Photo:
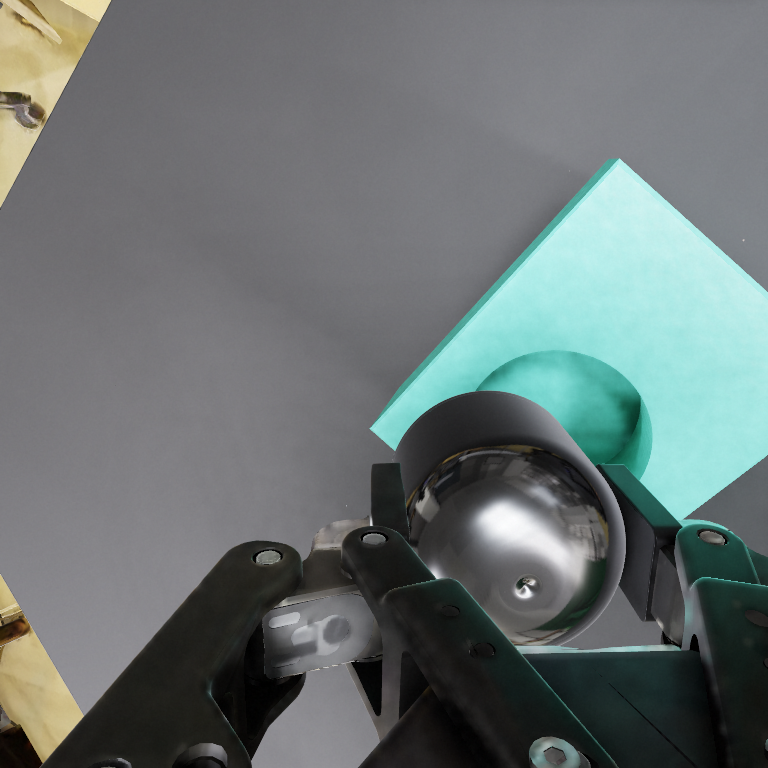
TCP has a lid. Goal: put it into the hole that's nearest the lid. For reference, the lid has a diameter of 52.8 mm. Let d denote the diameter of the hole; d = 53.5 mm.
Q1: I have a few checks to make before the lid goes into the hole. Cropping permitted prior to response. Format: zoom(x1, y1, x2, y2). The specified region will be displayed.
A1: zoom(260, 200, 730, 670)
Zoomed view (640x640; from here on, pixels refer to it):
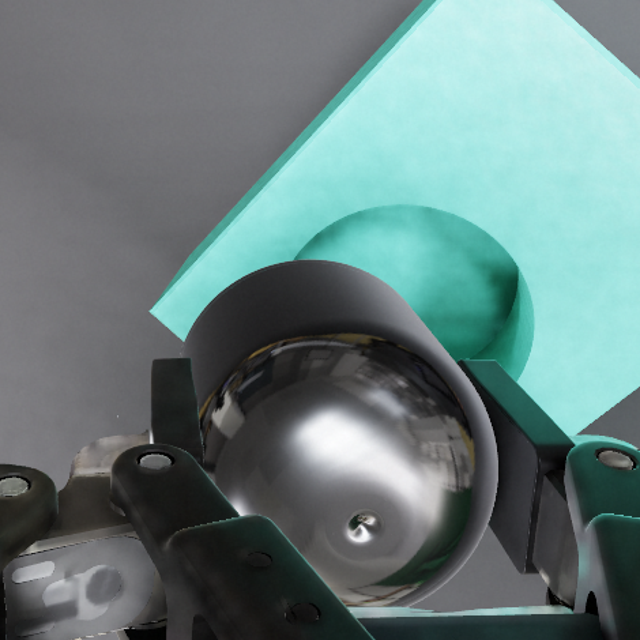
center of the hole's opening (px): (400, 325)
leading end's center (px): (304, 382)
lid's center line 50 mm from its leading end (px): (359, 517)
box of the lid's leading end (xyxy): [176, 259, 431, 495]
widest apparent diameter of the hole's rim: 259 px
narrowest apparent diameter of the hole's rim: 230 px
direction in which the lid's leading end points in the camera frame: [-0.02, -0.27, 0.96]
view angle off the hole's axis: 23°
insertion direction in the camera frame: [0.25, -0.31, 0.92]
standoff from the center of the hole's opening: 15.6 mm
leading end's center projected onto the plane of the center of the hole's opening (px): (311, 350)
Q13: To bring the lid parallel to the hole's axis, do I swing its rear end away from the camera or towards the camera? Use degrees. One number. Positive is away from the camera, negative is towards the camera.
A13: 4
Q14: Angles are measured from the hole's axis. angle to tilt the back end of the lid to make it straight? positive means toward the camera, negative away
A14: -4°
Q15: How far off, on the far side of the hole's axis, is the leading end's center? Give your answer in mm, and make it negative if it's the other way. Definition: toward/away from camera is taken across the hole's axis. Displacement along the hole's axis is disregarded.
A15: 9.3
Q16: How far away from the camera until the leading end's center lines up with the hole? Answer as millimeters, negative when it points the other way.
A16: -9.3
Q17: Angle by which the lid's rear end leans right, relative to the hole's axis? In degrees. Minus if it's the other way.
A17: 15
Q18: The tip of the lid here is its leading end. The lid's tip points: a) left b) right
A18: a
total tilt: 16°
